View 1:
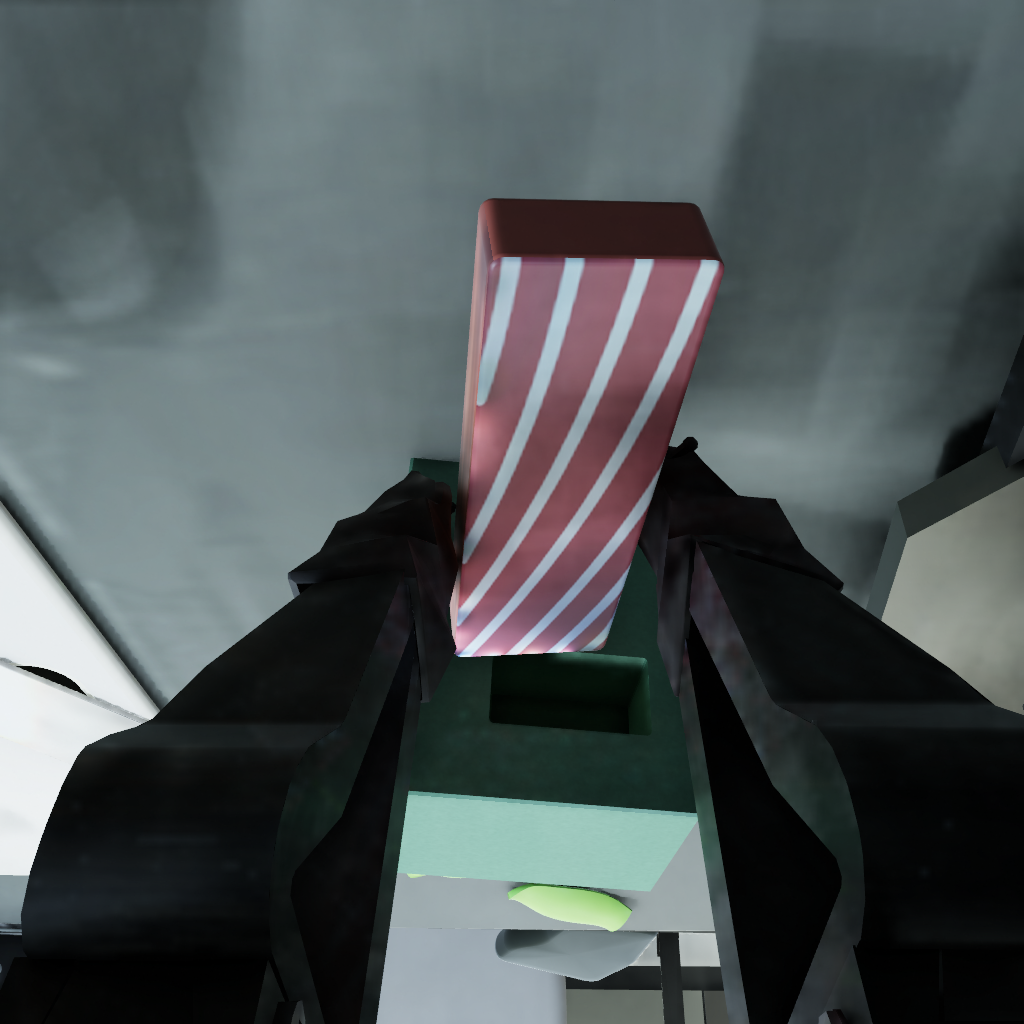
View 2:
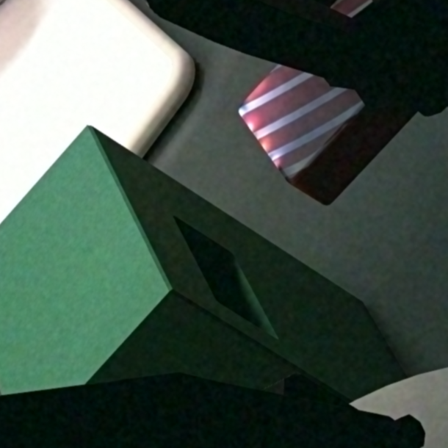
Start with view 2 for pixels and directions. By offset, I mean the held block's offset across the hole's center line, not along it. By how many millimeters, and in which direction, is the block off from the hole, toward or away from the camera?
8 mm away from the camera
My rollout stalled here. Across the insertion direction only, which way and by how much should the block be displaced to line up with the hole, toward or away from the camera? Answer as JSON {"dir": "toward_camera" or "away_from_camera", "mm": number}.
{"dir": "toward_camera", "mm": 8}
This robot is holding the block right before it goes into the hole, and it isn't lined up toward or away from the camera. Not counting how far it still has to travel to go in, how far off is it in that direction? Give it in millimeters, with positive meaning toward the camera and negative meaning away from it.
-8 mm
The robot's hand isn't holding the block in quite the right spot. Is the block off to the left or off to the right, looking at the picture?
It's off to the left.
